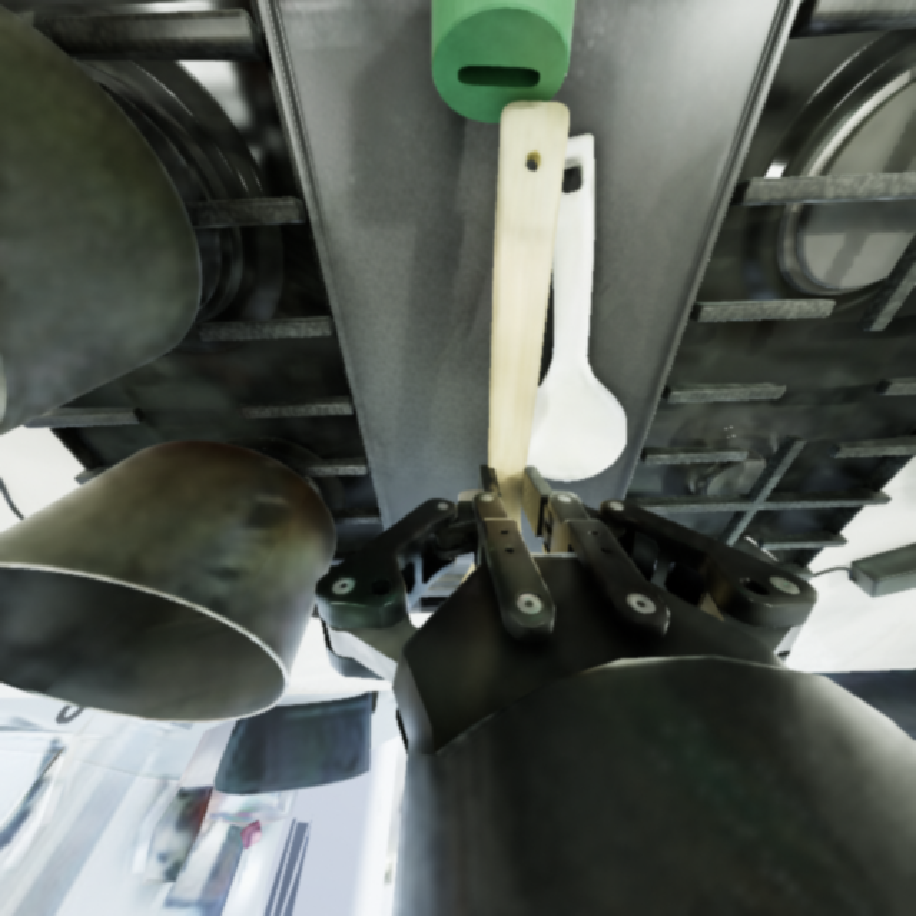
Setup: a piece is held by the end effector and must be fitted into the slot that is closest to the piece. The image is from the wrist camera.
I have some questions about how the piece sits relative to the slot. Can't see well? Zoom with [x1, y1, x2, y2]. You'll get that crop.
[270, 0, 730, 460]
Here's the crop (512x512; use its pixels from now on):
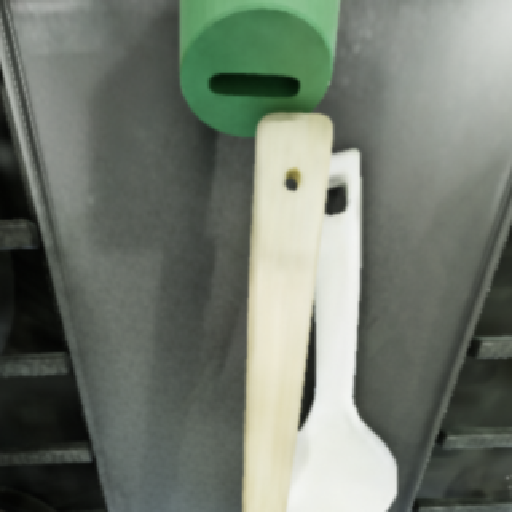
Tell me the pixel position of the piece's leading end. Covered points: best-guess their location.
(295, 118)
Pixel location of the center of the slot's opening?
(254, 85)
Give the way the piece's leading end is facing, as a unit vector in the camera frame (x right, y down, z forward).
[0.01, -0.95, -0.31]
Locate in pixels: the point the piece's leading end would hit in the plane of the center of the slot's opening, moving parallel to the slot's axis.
(296, 111)
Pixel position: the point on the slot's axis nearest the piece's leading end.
(254, 93)
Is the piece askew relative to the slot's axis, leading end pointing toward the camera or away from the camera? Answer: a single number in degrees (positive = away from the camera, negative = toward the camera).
1
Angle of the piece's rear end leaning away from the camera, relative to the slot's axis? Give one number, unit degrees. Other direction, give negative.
-1
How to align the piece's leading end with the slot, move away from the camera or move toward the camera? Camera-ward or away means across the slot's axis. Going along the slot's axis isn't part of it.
toward
